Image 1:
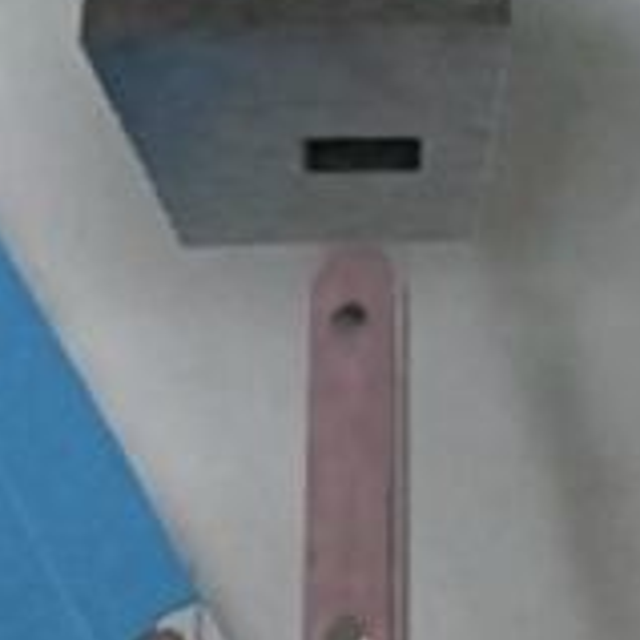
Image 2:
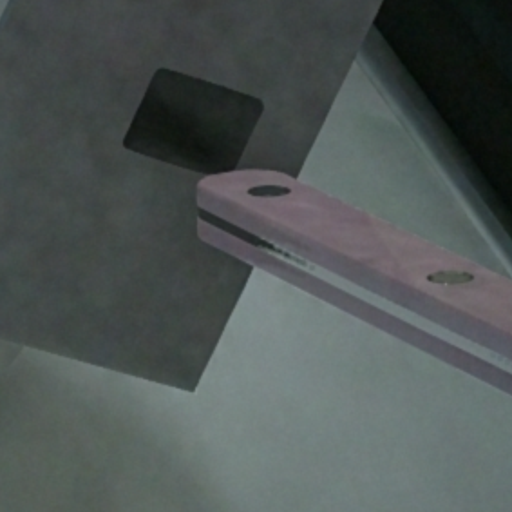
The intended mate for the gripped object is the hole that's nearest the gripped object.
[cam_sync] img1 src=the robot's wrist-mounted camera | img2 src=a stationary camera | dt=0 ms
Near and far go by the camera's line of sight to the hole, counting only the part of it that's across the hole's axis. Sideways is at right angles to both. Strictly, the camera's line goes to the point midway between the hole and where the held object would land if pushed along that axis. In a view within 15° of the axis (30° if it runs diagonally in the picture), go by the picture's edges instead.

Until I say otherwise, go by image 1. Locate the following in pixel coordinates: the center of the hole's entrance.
x=361, y=155
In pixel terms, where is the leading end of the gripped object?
x=360, y=262
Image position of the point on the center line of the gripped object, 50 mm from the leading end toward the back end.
x=358, y=587
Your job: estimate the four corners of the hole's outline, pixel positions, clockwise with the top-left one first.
x=297, y=138, x=422, y=136, x=421, y=172, x=303, y=173
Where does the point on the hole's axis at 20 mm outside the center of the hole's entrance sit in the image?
x=360, y=279
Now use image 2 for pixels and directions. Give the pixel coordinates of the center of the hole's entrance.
x=193, y=124
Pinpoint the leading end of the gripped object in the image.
x=226, y=198
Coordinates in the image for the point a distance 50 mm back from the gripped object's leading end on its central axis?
x=419, y=293
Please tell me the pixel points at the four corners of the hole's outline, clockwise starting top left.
x=158, y=65, x=267, y=100, x=228, y=182, x=119, y=147
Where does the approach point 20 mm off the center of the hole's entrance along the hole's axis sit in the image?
x=251, y=187
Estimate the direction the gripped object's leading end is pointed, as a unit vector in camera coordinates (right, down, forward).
[-0.48, -0.20, 0.85]
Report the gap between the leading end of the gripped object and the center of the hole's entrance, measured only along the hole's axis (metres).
0.0159 m
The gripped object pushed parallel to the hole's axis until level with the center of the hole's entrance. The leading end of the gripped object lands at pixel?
x=181, y=147
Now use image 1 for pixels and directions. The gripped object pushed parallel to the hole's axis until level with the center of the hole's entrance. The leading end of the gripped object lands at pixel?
x=360, y=165
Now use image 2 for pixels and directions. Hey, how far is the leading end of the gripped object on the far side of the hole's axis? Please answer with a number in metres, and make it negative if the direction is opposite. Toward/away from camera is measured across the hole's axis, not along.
0.0014
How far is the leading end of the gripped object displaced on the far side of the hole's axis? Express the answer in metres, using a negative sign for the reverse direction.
0.0014
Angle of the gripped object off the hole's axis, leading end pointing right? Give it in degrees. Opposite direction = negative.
-11
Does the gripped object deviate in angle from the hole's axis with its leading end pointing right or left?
Left
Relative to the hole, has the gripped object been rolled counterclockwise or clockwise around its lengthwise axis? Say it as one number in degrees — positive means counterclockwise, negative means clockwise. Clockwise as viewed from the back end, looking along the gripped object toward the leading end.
23
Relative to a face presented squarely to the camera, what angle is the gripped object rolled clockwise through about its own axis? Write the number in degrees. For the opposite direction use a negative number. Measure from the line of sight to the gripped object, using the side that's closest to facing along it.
-31
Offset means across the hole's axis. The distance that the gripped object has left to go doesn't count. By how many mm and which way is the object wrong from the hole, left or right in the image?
3.3 mm left
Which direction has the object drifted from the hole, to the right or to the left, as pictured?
It has drifted to the left.
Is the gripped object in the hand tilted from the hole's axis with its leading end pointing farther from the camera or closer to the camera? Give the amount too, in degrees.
Farther, 5 deg
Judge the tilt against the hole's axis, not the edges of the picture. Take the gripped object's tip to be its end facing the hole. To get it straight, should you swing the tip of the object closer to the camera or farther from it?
closer
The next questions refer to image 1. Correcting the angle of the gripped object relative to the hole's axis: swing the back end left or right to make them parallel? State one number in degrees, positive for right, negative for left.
0
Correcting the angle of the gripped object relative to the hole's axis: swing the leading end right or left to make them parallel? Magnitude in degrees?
0 deg
